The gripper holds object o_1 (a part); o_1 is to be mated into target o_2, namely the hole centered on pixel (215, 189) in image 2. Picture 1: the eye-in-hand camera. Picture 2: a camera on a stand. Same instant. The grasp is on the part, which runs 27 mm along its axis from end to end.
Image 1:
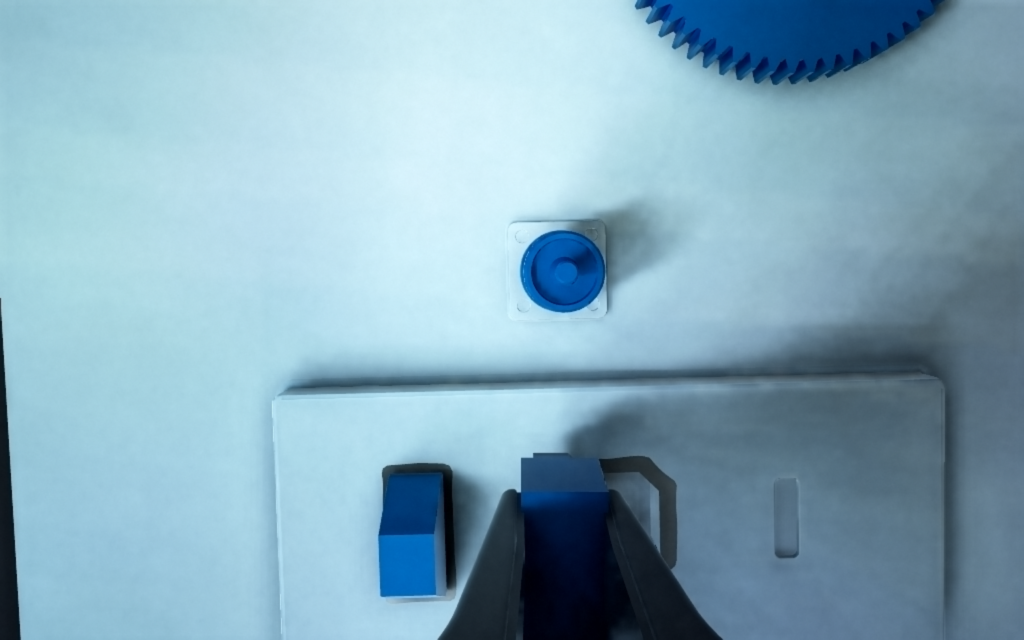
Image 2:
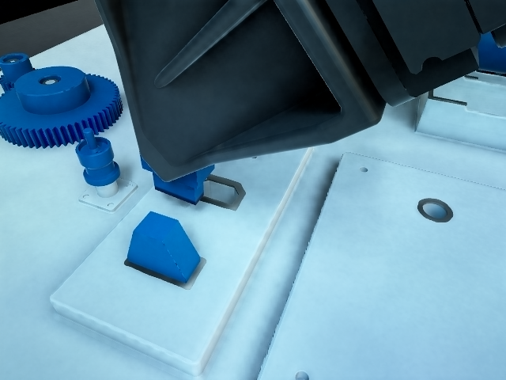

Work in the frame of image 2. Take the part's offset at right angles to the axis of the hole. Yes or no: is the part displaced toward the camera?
Yes
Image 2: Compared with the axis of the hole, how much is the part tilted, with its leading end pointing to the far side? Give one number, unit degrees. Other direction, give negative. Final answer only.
+3
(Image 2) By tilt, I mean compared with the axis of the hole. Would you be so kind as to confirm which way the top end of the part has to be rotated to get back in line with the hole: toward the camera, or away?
Away
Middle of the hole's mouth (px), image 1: (631, 524)
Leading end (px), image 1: (556, 501)
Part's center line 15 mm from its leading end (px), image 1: (560, 535)
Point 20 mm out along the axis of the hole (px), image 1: (649, 562)
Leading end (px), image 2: (180, 190)
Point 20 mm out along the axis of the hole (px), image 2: (212, 148)
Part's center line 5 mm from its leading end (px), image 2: (179, 180)
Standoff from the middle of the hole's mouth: 8.5 mm
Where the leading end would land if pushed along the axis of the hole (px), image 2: (183, 207)
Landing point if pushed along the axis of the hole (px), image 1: (554, 488)
